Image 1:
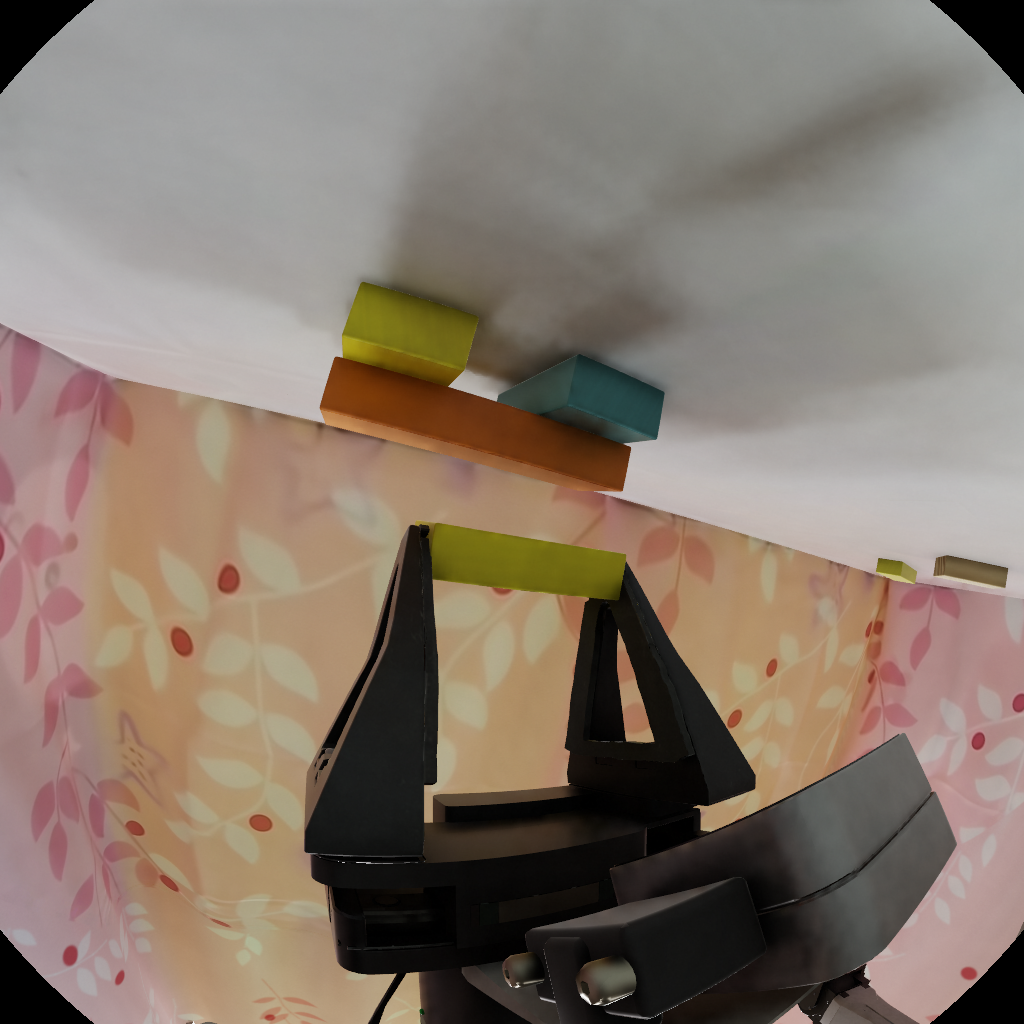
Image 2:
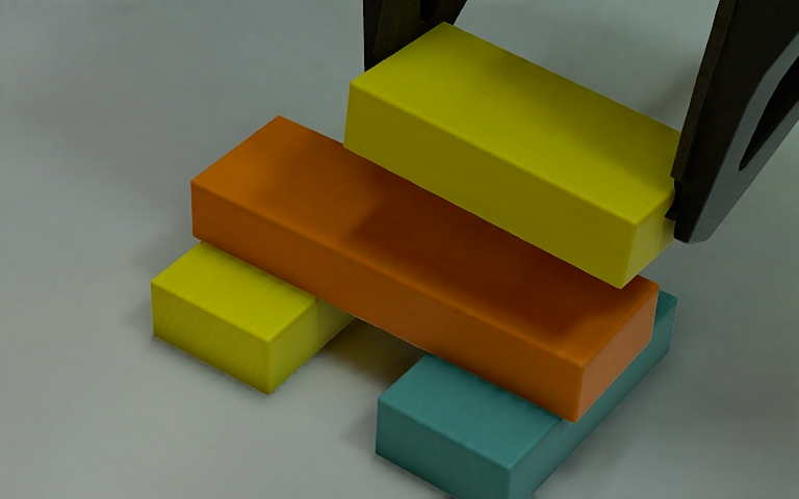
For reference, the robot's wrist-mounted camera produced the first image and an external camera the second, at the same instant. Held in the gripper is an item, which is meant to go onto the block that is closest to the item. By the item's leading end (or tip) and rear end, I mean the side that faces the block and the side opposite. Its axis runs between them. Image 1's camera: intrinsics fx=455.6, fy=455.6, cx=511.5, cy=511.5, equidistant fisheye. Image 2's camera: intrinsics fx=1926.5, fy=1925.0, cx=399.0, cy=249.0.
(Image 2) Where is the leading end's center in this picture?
[521, 180]
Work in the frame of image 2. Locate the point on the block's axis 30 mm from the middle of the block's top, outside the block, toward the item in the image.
[426, 99]
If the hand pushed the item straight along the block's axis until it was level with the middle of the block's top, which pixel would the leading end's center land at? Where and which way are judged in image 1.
[534, 472]
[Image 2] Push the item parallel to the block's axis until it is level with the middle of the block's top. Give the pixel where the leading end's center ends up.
[512, 266]
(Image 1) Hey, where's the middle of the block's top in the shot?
[471, 456]
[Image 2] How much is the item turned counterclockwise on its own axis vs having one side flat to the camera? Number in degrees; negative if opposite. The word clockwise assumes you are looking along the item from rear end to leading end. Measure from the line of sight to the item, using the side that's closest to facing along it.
-27
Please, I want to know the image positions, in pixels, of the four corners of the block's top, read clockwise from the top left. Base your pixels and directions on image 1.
[319, 409], [623, 492], [577, 491], [325, 424]
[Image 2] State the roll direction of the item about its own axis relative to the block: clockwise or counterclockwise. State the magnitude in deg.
1 deg clockwise
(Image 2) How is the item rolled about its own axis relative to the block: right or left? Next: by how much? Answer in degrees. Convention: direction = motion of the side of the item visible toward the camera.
1 deg left
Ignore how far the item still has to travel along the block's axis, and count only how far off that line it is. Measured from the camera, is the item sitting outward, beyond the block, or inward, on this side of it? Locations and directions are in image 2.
Inward
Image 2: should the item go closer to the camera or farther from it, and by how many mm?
farther from the camera, 8.6 mm
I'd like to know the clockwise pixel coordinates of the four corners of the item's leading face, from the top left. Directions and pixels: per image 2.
[341, 147], [434, 83], [703, 214], [620, 291]
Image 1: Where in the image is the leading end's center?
[520, 537]
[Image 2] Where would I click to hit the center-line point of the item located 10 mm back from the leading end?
[529, 135]
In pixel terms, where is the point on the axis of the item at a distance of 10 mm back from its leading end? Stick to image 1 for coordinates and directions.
[514, 569]
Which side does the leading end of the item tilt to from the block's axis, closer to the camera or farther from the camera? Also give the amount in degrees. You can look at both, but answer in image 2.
1 deg closer
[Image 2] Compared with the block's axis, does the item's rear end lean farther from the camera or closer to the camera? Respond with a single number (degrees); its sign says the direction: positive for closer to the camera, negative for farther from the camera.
-1
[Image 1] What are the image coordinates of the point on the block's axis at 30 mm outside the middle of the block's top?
[448, 556]
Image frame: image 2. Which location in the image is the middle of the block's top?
[419, 230]
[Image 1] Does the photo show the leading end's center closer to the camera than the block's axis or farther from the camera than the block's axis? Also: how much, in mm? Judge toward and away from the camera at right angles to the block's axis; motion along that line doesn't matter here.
4.5 mm farther
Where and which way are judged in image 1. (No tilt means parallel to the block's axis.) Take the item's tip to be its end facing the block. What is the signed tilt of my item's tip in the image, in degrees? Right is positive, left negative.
-3°
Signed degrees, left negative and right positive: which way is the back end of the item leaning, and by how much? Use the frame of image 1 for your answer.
+3°
